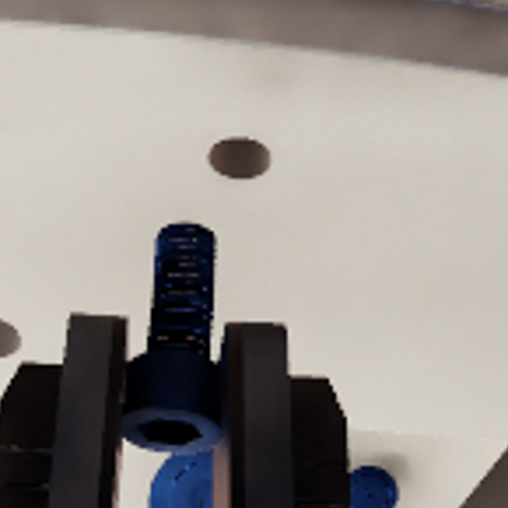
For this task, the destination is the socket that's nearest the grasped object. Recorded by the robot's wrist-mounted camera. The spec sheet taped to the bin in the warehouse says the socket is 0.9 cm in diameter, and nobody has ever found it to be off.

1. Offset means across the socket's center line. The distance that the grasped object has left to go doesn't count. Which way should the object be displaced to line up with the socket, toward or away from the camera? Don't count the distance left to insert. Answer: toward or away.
away
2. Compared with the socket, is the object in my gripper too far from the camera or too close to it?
It's too close to the camera.
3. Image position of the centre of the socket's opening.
(240, 159)
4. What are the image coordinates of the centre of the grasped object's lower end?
(186, 237)
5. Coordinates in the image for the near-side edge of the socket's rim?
(242, 138)
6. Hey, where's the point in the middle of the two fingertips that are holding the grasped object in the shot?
(173, 405)
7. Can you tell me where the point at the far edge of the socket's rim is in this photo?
(238, 179)
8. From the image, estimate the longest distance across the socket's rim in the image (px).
63 px
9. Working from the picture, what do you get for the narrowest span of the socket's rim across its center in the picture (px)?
41 px
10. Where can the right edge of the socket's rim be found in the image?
(272, 162)
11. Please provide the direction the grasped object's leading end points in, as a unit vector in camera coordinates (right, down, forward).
[0.06, -0.84, 0.53]
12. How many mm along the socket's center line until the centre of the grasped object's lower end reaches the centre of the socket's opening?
17.7 mm
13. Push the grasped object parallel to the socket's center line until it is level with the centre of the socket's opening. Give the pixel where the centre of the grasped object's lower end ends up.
(196, 134)
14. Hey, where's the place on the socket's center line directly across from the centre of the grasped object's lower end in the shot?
(233, 260)
